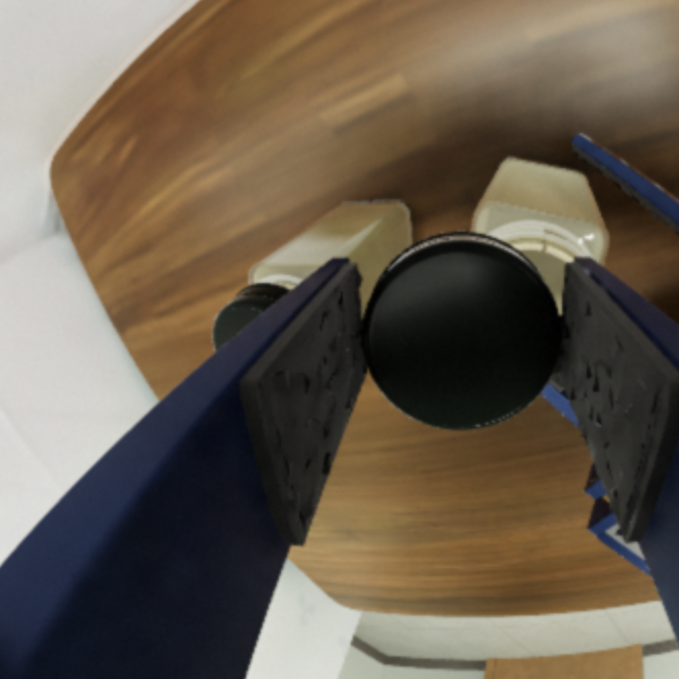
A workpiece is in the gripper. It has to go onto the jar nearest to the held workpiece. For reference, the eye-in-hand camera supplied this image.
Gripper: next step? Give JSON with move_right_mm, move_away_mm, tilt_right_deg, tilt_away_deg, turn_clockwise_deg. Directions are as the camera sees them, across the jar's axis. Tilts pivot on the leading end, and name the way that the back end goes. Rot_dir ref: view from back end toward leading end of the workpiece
{"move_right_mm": 14.7, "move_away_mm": 1.4, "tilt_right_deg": -9, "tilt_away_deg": 15, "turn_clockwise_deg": 0}
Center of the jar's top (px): x=528, y=307
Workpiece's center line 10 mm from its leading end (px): x=461, y=339
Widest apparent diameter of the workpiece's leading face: 185 px
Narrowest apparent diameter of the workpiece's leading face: 176 px
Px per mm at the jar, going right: 3.9
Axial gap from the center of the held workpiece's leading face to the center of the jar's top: 17.4 mm
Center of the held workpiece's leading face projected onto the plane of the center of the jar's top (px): x=473, y=290
